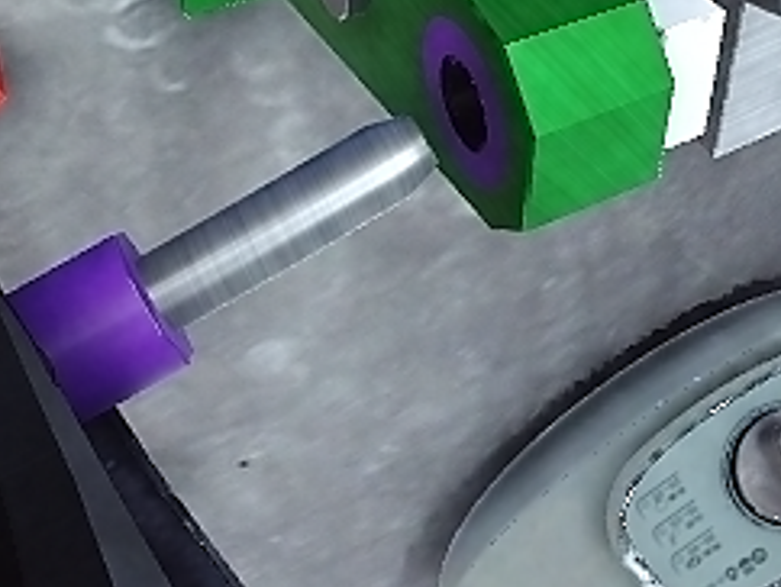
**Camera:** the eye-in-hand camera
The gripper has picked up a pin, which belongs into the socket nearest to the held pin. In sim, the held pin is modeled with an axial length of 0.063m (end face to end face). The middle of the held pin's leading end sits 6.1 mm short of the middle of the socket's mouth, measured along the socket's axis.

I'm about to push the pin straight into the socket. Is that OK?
Not yet. Tilt the pin's back end 12° up in the image and 8° towards the camera, pivoting on its leading end. Shift the pin 2 mm up in the image and 3 mm away from the camera. Then slide it straight in.
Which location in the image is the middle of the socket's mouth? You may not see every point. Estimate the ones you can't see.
[463, 103]
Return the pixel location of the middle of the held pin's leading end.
[422, 140]
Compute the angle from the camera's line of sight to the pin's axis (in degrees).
82
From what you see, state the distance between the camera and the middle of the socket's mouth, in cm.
10.4 cm
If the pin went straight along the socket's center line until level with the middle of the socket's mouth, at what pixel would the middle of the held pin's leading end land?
[480, 120]
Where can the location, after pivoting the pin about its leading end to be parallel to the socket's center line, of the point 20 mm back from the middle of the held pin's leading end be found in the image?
[221, 207]
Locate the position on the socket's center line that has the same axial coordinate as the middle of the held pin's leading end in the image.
[407, 122]
